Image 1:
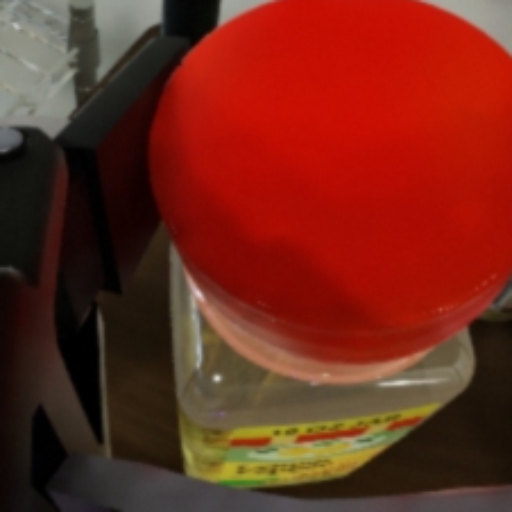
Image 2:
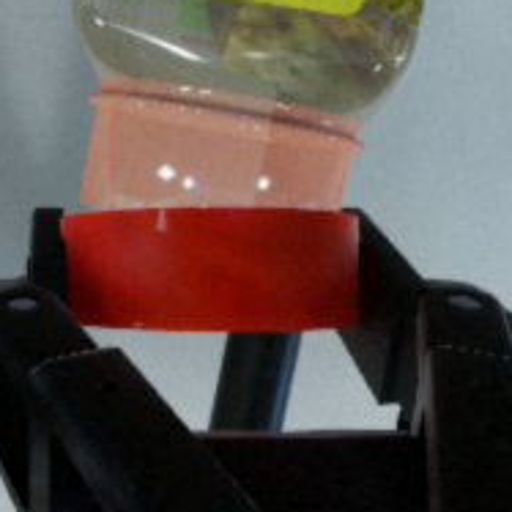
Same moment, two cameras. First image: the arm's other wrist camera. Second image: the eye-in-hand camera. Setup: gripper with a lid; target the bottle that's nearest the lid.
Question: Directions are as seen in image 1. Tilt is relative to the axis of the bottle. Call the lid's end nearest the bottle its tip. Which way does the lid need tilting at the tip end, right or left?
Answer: Left

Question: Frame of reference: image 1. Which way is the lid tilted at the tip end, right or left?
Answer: Right

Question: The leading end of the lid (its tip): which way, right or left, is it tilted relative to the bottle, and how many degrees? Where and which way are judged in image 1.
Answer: Right, 8.0°

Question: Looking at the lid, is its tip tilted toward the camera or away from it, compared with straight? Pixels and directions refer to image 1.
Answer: away

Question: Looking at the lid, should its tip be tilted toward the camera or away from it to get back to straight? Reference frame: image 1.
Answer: toward
